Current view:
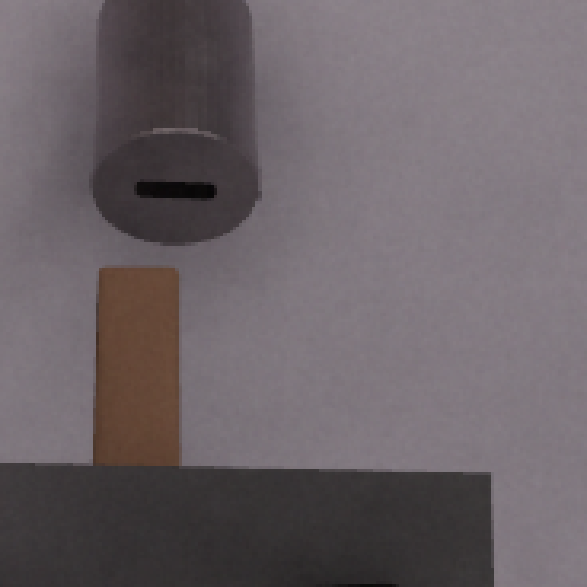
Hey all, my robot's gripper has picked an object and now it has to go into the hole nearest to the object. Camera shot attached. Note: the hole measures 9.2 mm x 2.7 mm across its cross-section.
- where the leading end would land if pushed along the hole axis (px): (139, 155)
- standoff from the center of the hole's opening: 16 mm
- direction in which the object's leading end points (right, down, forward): [0.04, -0.69, 0.72]
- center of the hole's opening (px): (175, 190)
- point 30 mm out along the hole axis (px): (176, 408)
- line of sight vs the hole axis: 48°
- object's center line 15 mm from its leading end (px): (137, 386)
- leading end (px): (138, 269)
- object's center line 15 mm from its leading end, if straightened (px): (137, 385)
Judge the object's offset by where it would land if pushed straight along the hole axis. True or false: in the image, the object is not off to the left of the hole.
False
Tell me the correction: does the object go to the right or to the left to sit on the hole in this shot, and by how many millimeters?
To the right, 4 millimeters
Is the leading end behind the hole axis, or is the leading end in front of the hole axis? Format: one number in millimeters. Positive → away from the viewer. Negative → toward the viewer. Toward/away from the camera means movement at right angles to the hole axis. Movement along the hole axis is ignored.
-6
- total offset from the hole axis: 7 mm
